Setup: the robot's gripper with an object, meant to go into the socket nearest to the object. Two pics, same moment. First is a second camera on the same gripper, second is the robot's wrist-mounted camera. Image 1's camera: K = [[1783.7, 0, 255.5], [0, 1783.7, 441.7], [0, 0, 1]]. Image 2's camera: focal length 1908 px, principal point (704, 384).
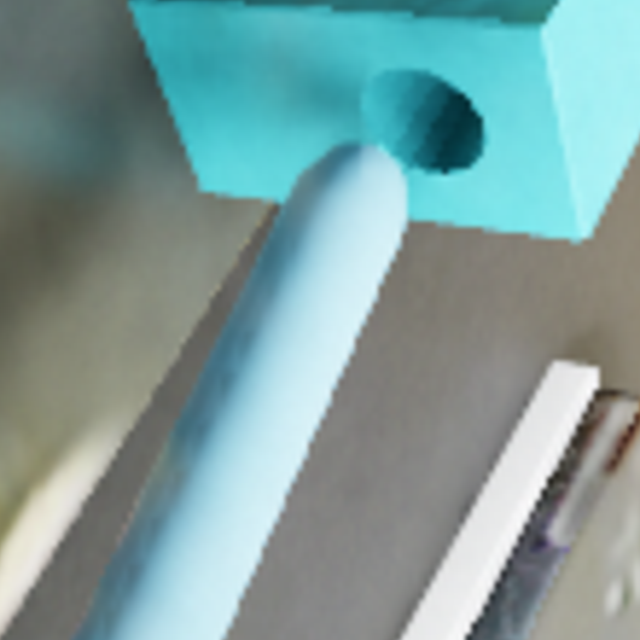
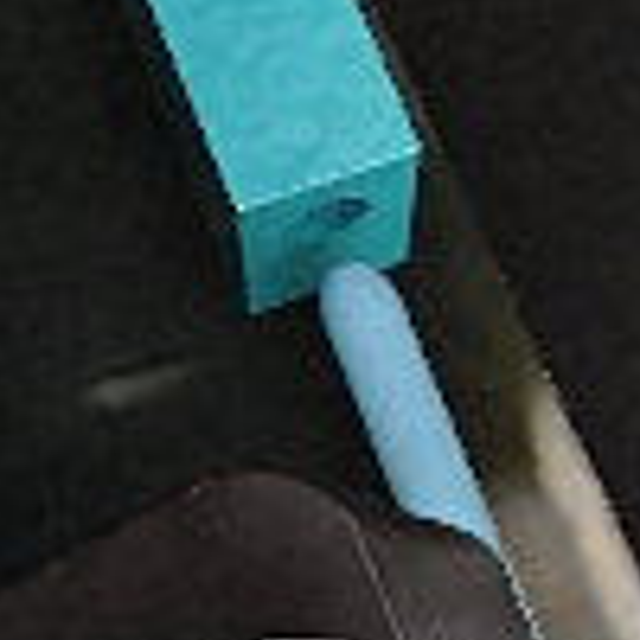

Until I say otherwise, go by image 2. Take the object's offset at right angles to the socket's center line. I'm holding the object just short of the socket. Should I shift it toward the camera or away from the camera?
I should shift it toward the camera.
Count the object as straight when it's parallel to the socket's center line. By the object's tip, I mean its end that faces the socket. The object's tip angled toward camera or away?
away
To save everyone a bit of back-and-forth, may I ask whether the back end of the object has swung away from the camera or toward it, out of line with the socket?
Toward
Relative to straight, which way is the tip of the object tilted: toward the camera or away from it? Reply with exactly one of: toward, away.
away
